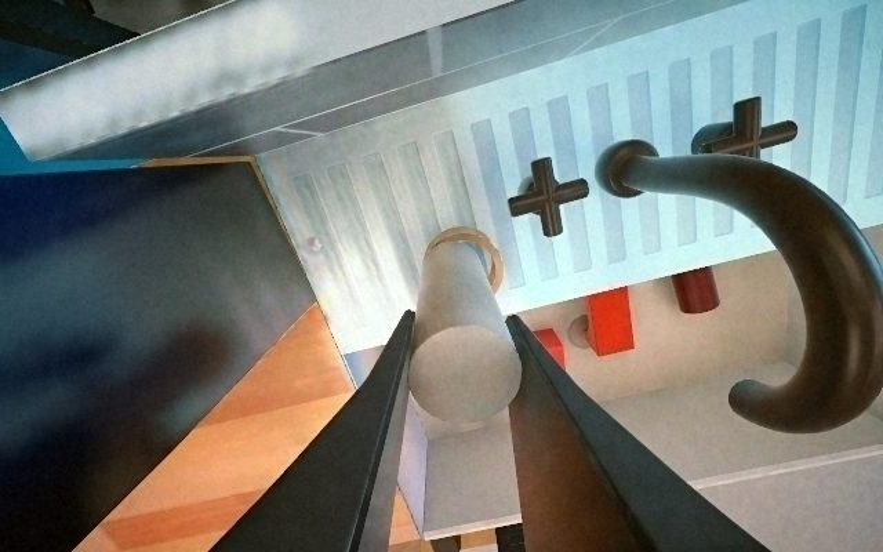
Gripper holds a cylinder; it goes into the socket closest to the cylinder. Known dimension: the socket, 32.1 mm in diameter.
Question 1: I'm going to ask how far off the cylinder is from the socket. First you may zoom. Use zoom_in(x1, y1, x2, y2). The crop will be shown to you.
zoom_in(340, 180, 600, 440)
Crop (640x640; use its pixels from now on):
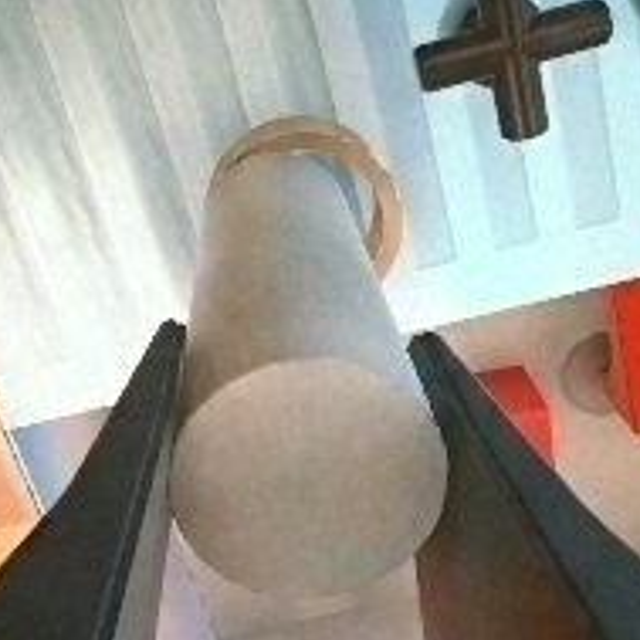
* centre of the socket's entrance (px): [303, 229]
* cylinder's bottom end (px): [275, 222]
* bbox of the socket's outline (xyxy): [222, 150, 383, 302]
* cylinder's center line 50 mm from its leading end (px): [288, 329]
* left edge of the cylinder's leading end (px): [202, 231]
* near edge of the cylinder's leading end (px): [266, 151]
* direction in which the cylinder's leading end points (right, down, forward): [-0.01, -0.32, 0.95]
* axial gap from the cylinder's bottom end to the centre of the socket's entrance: 0 mm
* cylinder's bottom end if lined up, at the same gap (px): [303, 230]
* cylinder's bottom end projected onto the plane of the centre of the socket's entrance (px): [275, 222]

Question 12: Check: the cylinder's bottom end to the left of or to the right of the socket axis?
left

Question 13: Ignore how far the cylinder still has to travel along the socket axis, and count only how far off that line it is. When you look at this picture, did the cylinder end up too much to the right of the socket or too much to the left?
left

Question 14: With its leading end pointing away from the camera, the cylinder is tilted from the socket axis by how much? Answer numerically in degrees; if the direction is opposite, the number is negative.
1
